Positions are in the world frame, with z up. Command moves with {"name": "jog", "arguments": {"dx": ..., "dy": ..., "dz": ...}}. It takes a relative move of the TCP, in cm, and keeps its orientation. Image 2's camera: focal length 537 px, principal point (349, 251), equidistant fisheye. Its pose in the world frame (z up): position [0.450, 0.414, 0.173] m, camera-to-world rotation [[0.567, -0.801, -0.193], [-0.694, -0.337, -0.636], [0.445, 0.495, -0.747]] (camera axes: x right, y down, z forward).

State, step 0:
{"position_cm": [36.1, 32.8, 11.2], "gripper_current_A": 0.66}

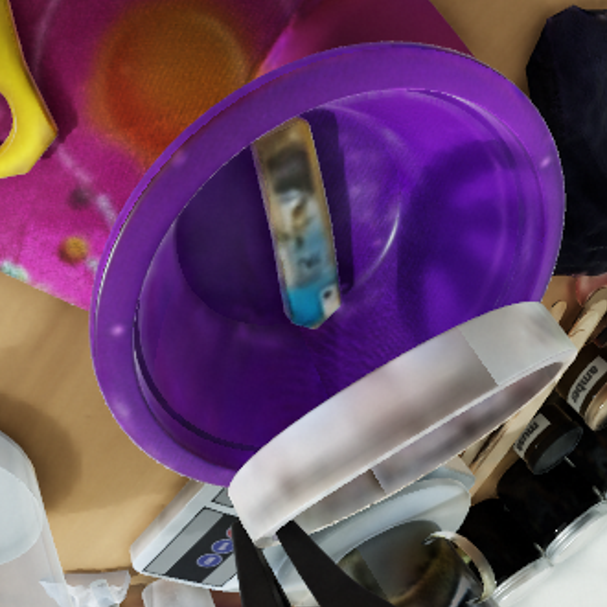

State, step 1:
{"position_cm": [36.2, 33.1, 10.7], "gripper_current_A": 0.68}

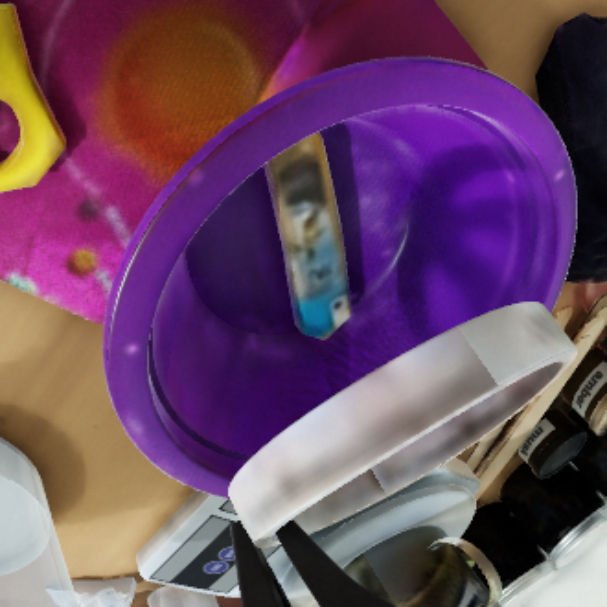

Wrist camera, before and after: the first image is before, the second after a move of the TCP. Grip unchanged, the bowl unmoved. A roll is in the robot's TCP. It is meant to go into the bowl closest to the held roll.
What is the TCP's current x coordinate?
36.2
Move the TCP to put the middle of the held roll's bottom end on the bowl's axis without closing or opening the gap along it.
{"name": "jog", "arguments": {"dx": 1.0, "dy": -0.6, "dz": 0.0}}
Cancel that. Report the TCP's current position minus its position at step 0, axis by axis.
[0.1, 0.3, -0.5]
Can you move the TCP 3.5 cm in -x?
{"name": "jog", "arguments": {"dx": -3.5, "dy": 0.0, "dz": 0.0}}
